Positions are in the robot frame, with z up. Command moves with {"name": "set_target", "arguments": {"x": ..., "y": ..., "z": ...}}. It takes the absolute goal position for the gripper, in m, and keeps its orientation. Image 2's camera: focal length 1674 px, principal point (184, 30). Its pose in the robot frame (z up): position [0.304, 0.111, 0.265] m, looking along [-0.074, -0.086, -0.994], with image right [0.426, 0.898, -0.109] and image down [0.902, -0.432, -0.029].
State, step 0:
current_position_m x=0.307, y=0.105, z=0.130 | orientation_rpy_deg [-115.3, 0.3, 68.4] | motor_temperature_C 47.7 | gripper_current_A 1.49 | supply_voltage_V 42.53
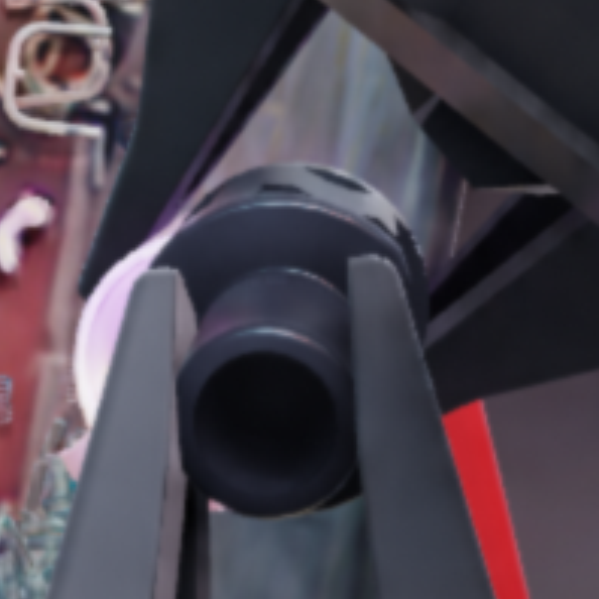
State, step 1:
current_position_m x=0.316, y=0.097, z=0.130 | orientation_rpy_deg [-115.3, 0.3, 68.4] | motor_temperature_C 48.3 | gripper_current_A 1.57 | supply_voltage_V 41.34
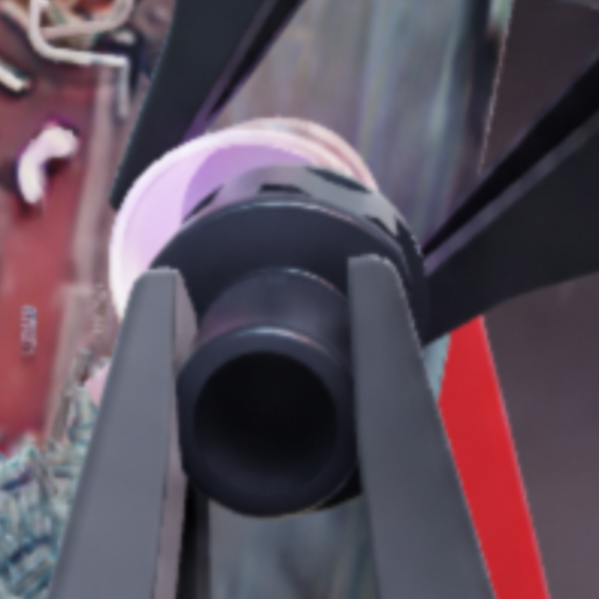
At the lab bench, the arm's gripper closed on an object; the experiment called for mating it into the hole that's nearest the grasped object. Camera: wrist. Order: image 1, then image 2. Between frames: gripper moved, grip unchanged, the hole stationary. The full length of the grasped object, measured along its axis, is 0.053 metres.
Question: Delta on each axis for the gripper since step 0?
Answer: x=0.009, y=-0.008, z=0.000

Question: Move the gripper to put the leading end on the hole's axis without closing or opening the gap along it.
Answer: {"name": "set_target", "arguments": {"x": 0.313, "y": 0.092, "z": 0.130}}
